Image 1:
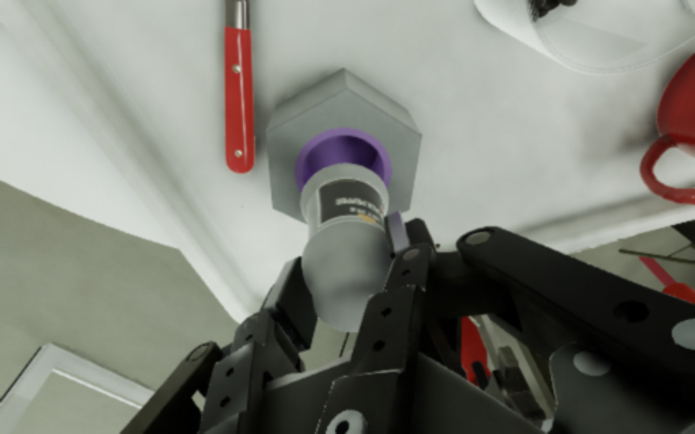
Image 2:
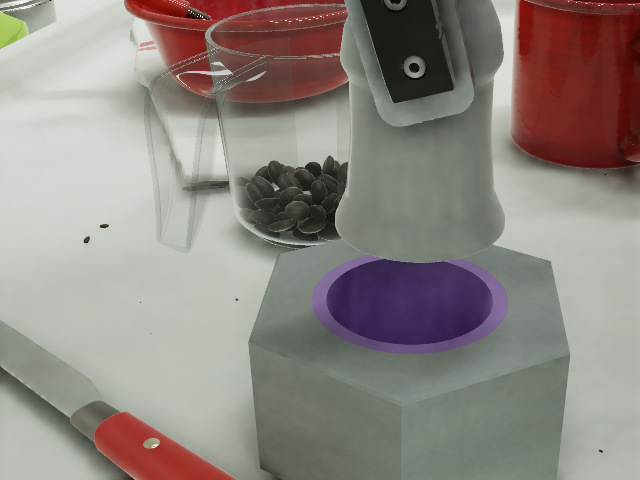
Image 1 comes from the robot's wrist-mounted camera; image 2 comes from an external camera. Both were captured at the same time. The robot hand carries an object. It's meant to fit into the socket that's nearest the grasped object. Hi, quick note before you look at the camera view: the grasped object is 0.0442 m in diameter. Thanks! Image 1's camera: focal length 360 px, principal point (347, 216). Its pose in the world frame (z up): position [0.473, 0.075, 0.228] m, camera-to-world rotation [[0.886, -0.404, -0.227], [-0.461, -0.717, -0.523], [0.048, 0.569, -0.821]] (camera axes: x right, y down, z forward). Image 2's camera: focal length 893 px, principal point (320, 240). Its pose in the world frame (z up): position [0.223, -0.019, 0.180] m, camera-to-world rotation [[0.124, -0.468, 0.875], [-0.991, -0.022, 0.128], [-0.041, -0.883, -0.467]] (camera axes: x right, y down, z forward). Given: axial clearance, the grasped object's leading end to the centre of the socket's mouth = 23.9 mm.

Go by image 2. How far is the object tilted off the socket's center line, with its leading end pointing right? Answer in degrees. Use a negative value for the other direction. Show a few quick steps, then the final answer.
Leading end at (419, 223)
20 mm back along its center line: (419, 152)
If it were straight, that would be at (420, 153)
The difference has a component of 0.1 px left
At about 3.98 px/mm, that's 0.1 / 3.98 = 0.0 mm
Its back end leans asin(0.0 / 20) = 0° that way
Answer: 0

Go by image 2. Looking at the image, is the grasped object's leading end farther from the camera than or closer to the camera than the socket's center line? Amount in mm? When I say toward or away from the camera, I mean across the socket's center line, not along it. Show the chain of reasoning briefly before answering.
Image 2: leading end at (419, 223), socket at (408, 297)
Image 1: leading end at (344, 202), socket at (343, 174)
Let g be the gap along the axis, d the offset away from image 2's camera, and s the offset to the right in image 2
s ≈ 2.5 mm
In image 2 it looks 19.4 mm out along the axis: 0.85 g + 0.52 d = 19.4
In image 1 it looks -0.6 mm across the axis (right is positive): 0.91 d + 0.43 s = -0.6
Solving: g = 23.9 mm, d = -1.8 mm
Answer: closer, 1.8 mm
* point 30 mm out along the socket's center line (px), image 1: (345, 203)
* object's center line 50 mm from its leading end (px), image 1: (350, 269)
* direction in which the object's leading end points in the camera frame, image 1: [-0.05, -0.56, 0.82]
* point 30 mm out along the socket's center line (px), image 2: (409, 199)
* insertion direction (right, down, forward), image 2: [0.04, 0.88, 0.47]
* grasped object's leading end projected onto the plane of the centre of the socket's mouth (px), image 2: (418, 300)
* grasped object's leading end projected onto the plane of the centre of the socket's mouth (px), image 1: (342, 179)
